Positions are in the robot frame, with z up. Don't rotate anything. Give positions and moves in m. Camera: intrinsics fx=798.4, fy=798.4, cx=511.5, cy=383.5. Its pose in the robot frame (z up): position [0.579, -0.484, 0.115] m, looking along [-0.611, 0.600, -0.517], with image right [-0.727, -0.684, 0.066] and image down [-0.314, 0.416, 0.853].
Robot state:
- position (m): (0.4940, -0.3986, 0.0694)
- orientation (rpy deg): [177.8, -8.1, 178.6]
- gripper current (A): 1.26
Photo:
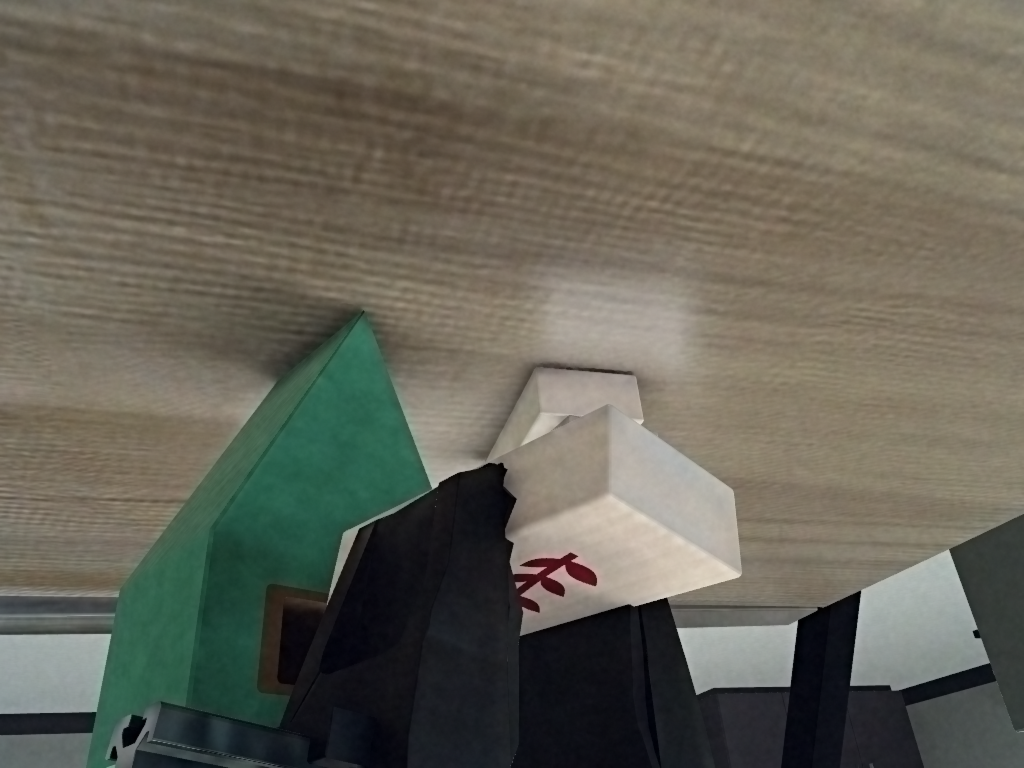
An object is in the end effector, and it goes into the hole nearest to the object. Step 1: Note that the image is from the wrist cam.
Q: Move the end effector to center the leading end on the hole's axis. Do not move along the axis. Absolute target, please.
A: (0.4944, -0.3986, 0.0756)

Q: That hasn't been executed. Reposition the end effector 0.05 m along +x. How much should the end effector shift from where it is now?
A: (0.0500, 0.0000, 0.0000)
